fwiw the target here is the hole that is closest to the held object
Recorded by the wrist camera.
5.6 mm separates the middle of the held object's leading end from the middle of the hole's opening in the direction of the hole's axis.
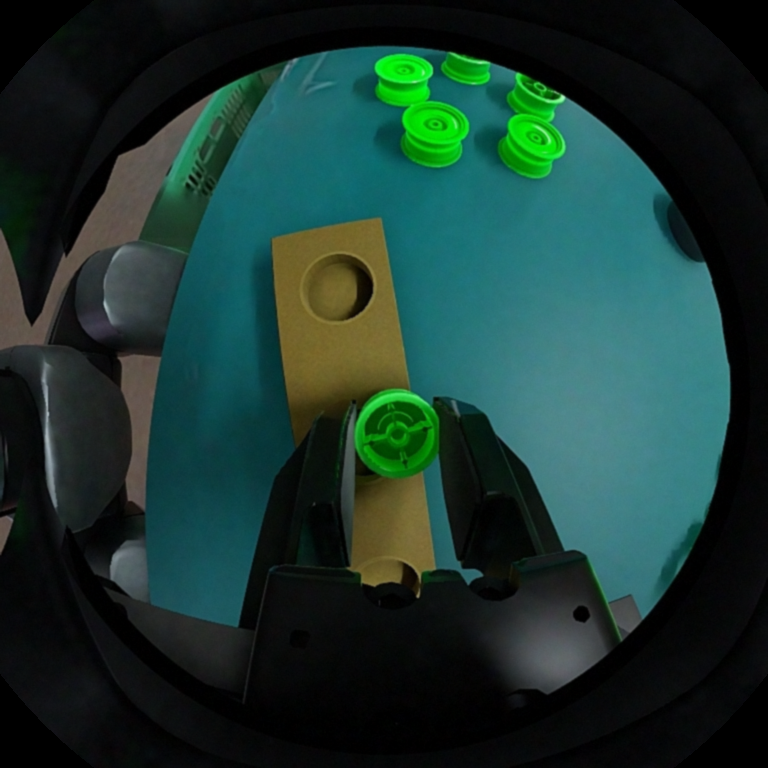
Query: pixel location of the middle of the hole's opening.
[361, 446]
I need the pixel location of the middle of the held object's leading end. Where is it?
[395, 426]
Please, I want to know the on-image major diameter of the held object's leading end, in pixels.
76 px
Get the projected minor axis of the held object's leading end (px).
74 px
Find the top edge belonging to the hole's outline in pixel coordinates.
[361, 409]
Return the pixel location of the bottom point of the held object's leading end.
[395, 463]
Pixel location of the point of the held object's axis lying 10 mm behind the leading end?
[397, 432]
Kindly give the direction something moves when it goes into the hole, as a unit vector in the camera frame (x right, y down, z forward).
[0.00, 0.02, 1.00]
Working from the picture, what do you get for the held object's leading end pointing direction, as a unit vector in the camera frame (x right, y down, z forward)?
[-0.02, -0.06, 1.00]
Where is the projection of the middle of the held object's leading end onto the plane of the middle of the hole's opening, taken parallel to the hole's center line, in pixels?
[395, 425]
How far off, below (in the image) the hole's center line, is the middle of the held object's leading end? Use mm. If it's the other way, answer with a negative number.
-7.8
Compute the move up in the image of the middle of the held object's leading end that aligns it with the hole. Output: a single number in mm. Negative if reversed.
-7.8
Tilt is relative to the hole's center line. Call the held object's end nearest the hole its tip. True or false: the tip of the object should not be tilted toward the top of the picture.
True
